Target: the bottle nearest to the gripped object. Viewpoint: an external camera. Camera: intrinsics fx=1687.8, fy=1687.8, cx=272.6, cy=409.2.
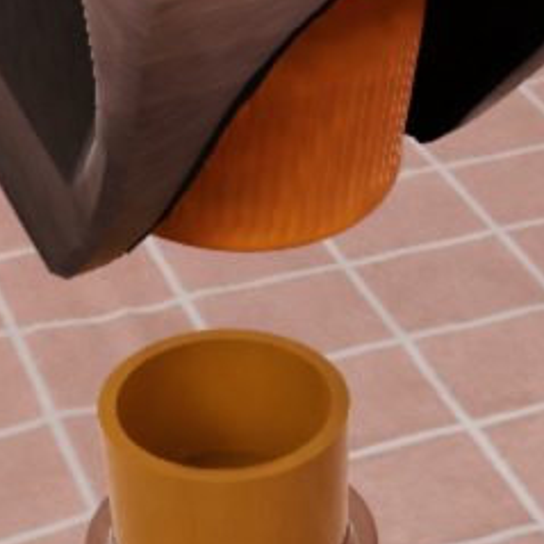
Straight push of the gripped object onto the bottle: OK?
Not yet. Swing the gripped object's top 6.9 degrees to the left and 10.8 degrees further from the camera, pivoting on its lower end. Move the gripped object 1 mm to the left and 1 mm further from the camera. Then push it straight on.
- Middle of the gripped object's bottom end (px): [227, 135]
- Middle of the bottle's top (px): [223, 400]
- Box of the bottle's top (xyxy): [97, 329, 349, 481]
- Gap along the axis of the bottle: 30 mm
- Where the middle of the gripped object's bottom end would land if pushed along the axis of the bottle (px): [235, 407]
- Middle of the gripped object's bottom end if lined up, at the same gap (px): [213, 129]
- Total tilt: 12.8 degrees
